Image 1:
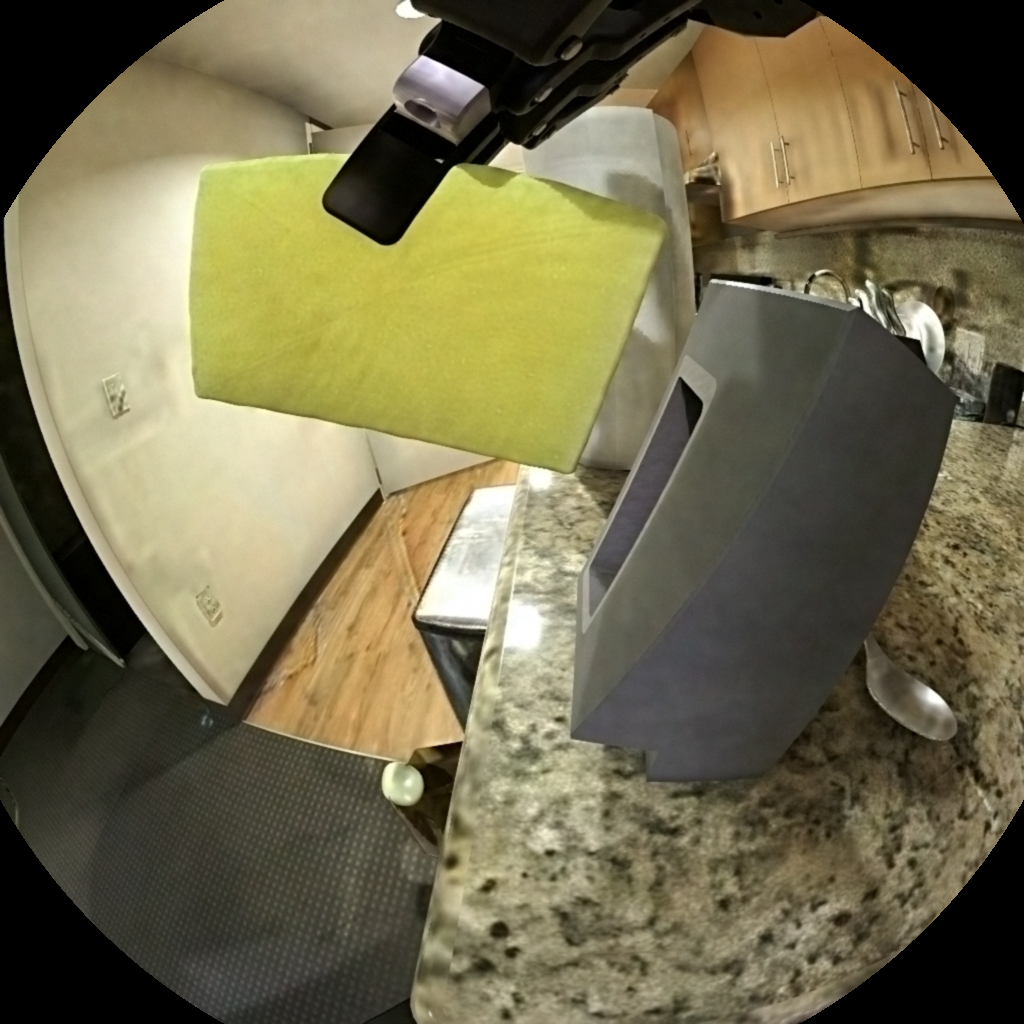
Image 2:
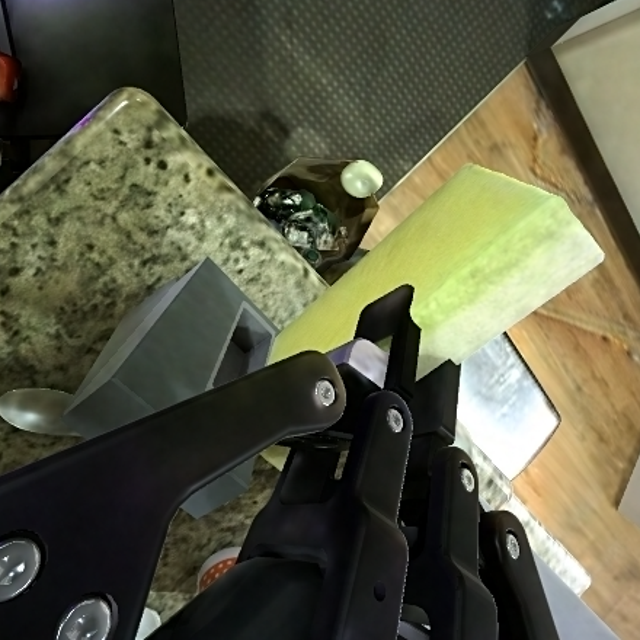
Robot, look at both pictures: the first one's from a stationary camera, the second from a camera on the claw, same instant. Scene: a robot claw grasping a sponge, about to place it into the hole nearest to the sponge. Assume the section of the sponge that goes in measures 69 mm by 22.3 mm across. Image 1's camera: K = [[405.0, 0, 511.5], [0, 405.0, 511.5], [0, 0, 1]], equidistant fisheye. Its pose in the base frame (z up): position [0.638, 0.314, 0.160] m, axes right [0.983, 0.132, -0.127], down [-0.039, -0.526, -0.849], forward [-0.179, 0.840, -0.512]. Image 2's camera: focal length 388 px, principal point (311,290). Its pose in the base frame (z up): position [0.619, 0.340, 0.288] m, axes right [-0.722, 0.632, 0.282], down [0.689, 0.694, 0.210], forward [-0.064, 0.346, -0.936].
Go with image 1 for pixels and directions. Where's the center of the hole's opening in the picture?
(635,505)
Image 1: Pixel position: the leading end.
(615,348)
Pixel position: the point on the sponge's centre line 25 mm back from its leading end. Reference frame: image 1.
(519,319)
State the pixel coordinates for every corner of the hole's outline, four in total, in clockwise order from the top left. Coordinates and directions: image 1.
(679,375), (705,405), (589,620), (589,567)
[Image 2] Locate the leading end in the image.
(280,398)
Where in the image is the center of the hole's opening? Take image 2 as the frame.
(247,356)
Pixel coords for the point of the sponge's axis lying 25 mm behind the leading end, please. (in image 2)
(322,363)
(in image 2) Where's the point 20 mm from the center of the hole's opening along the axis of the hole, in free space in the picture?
(276,335)
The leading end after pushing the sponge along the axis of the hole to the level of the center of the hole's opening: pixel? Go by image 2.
(246,420)
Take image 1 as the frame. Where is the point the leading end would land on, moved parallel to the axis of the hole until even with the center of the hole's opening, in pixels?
(684,374)
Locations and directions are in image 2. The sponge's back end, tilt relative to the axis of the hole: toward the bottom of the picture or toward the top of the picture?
up
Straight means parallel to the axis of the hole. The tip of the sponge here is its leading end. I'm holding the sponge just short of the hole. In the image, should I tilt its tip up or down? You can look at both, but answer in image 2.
Up
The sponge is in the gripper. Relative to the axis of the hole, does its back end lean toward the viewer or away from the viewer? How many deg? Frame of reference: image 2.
3.0 degrees toward
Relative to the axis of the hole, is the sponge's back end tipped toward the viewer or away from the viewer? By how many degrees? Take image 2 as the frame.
3.0 degrees toward
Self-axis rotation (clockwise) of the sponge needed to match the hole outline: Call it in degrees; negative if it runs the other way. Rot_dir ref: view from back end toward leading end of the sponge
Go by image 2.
-1.6
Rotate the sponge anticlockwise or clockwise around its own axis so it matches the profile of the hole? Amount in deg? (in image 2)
1.6 degrees anticlockwise
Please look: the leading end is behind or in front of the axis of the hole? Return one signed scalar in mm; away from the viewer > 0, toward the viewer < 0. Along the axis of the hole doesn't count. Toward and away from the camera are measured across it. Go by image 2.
-29.3
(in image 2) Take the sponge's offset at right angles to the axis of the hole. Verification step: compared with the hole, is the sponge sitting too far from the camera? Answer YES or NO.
NO
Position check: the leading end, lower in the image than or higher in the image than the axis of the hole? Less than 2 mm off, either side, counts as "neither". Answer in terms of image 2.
lower
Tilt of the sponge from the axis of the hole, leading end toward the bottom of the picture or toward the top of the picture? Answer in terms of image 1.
up
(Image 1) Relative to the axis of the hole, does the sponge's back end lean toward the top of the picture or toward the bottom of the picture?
down
